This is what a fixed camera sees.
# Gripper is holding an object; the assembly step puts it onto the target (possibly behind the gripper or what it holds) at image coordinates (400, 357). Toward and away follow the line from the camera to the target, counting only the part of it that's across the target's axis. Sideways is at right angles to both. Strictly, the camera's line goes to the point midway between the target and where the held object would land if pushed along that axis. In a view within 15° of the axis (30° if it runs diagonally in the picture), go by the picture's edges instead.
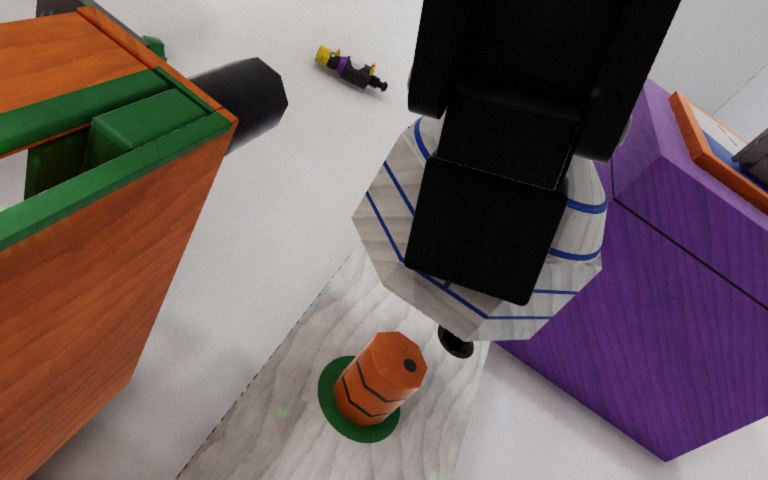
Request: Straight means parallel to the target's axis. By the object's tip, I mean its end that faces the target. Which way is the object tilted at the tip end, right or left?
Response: Right
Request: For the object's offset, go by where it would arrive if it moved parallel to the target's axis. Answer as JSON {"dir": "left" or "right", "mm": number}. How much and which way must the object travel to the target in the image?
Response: {"dir": "right", "mm": 6.7}
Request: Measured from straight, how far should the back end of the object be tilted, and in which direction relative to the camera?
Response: 4°, toward the camera
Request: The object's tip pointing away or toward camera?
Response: toward
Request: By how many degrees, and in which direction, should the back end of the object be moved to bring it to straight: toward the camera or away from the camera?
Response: 4°, toward the camera
